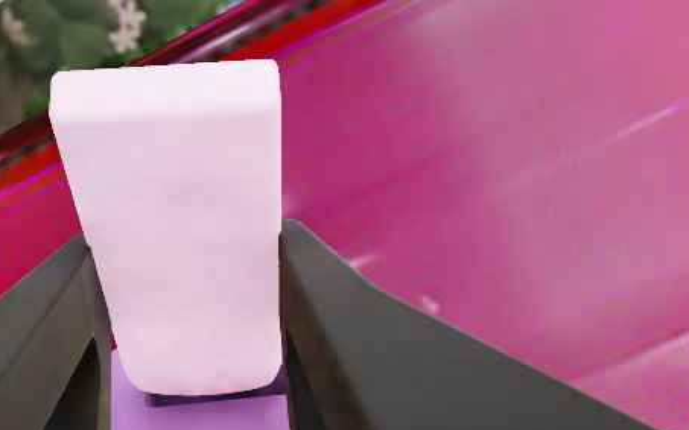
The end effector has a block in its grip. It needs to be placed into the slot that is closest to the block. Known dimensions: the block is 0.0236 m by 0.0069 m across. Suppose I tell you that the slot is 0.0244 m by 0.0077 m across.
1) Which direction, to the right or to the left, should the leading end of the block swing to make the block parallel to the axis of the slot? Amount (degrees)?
right, 1 degree

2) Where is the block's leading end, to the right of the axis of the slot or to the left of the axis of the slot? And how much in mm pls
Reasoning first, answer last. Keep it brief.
Leading end at x=206, y=378, slot at x=221, y=385
Gap along the axis ≈ 1.3 mm
Pushed straight in, it lands at x=207, y=385
Its miss has a component of 14.1 px to the left
Scale that way ≈ 6.32 px/mm
Offset = 14.1 / 6.32 = 2.2 mm
=> left, 2.2 mm

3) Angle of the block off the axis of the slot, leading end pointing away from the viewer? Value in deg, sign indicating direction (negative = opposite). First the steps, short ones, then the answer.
If it were straight, the block would be seen about 52° from end-on
It's seen about 27° from end-on
Its tail end leans 52 - 27 = 25° toward the viewer, so its leading end points away from the viewer
=> +25
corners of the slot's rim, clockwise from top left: x=146, y=377, x=296, y=362, x=300, y=392, x=143, y=408
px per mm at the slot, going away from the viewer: 4.0
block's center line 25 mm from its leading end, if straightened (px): x=182, y=243
